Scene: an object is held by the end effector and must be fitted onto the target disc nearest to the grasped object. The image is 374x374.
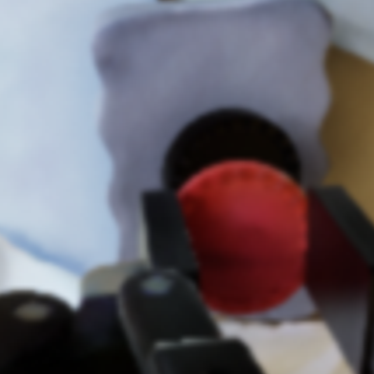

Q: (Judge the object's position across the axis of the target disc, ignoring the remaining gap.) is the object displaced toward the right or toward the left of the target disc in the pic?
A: toward the left

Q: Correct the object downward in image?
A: No

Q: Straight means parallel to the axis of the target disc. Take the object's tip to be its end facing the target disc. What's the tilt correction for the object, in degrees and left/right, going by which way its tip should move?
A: 8° left

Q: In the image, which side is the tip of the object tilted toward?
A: Right

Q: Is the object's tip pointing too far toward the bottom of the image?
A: Yes

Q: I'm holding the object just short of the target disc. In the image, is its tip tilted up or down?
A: Down
